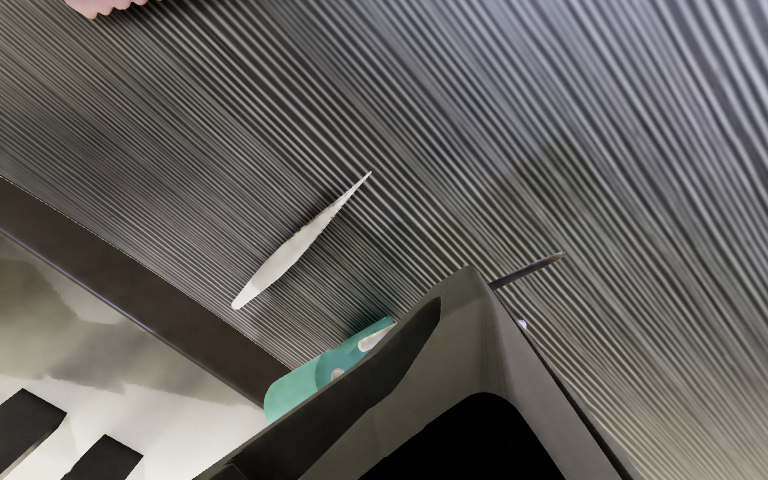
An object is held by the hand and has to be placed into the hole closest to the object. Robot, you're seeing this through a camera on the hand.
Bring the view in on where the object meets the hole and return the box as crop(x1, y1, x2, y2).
crop(310, 290, 410, 390)
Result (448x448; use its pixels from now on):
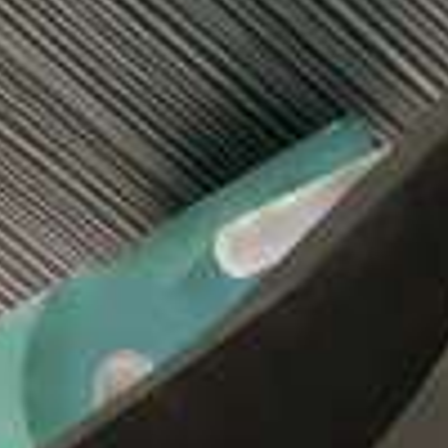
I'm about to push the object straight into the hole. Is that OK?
Not yet. Swing the object's back end 3° up in the image and 11° away from the camera, pivoting on its leading end. Move the object 6 mm down in the image and 6 mm towards the camera. Then push it straight in.
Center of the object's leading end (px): (234, 250)
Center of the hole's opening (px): (130, 394)
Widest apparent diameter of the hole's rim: 74 px
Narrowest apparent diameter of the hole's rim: 55 px
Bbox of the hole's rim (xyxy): [102, 357, 157, 431]
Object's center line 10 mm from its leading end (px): (305, 217)
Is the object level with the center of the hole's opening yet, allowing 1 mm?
No
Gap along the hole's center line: 10 mm
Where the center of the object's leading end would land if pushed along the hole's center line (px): (155, 293)
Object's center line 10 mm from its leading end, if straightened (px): (319, 203)
